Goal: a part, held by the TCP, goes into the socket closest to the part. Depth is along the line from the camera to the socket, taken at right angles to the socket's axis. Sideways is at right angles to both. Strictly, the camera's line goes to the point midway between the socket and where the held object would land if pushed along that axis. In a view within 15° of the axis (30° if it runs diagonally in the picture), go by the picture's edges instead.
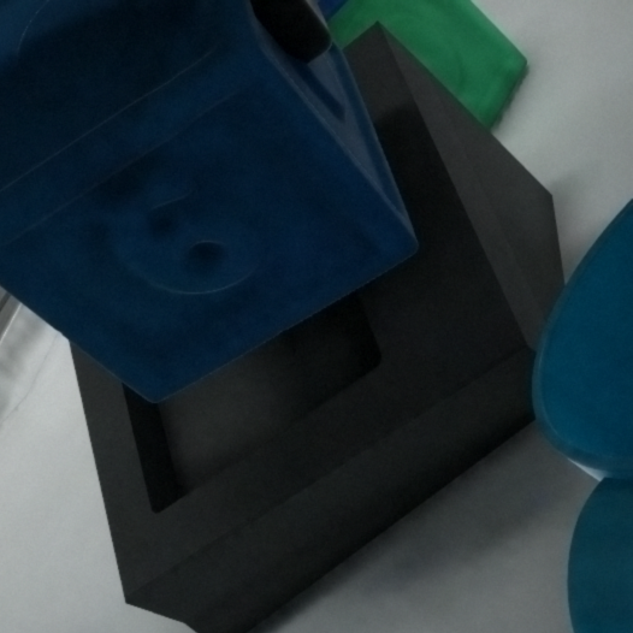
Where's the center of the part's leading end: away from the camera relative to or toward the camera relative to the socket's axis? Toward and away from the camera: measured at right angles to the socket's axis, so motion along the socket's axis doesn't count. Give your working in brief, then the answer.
Leading end at (252, 225), socket at (229, 328)
Gap along the axis ≈ 19.2 mm
Pushed straight in, it lands at (313, 267)
Its miss has a component of 38.0 px toward the camera
Scale that way ≈ 3.63 px/mm
Offset = 38.0 / 3.63 = 10.5 mm
=> toward

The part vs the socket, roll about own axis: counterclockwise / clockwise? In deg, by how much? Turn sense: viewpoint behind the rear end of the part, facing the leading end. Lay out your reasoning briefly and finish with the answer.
Across its leading end, its midline runs from (131, 299) to (383, 145)
Matched to the socket, that would run from (131, 299) to (382, 145)
So it's rolled about 0°
=> 0°

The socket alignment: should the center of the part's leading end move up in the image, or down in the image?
down

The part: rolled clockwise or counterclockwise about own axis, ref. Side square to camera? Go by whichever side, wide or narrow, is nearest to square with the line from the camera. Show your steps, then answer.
Across its leading end, its midline runs from (131, 299) to (383, 145)
Square to the camera, that would run from (145, 330) to (362, 117)
So it's rolled about 19° clockwise
=> clockwise

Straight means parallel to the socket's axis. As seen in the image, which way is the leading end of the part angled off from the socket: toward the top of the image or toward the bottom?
bottom

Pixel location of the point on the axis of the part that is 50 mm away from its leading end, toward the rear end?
(85, 53)

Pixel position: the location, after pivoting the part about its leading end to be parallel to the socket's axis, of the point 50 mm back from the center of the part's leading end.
(58, 89)

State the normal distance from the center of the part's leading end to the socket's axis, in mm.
21.6 mm
